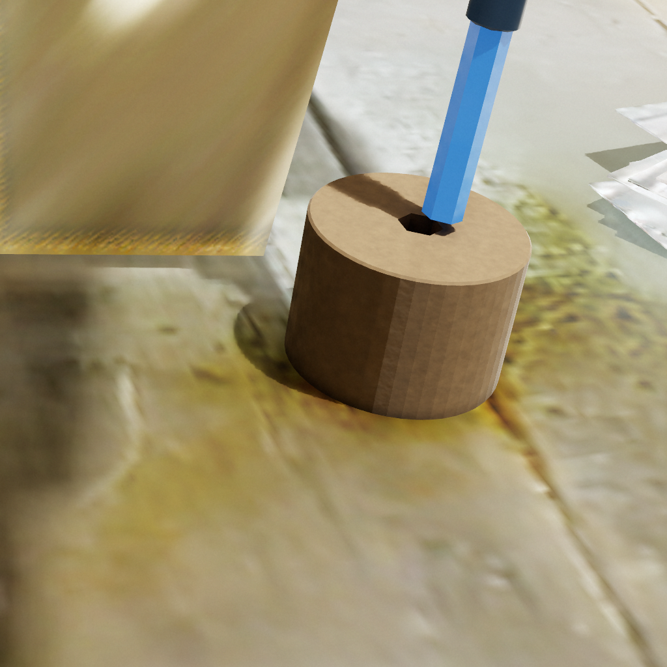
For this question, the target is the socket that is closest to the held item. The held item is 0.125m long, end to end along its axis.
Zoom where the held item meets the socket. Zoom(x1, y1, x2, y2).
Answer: zoom(330, 80, 530, 280)
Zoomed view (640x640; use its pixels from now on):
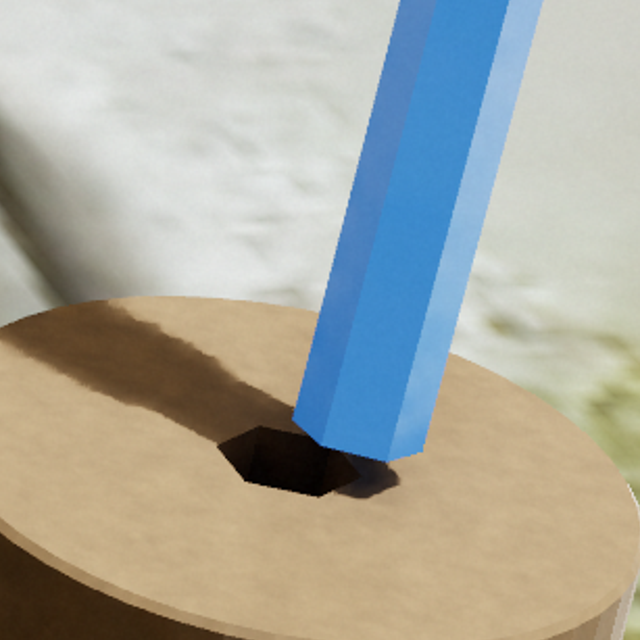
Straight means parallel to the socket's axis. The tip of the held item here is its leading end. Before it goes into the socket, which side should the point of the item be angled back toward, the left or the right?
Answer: It should be angled back toward the right.
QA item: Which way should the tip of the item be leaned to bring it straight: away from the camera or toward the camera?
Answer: The tip should be leaned 8.0° away from the camera.
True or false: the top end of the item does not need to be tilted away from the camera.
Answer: True
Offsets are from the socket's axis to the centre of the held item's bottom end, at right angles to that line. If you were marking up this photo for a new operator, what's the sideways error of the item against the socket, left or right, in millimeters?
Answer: Right, 4 mm
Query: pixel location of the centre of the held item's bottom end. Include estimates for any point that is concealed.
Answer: (357, 435)
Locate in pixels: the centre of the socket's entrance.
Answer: (288, 461)
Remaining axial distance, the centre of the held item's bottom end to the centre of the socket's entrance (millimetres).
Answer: 3 mm
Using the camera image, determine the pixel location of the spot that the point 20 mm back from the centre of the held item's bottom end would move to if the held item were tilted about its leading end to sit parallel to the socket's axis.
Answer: (415, 178)
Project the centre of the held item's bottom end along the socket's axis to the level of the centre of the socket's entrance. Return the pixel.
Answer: (349, 471)
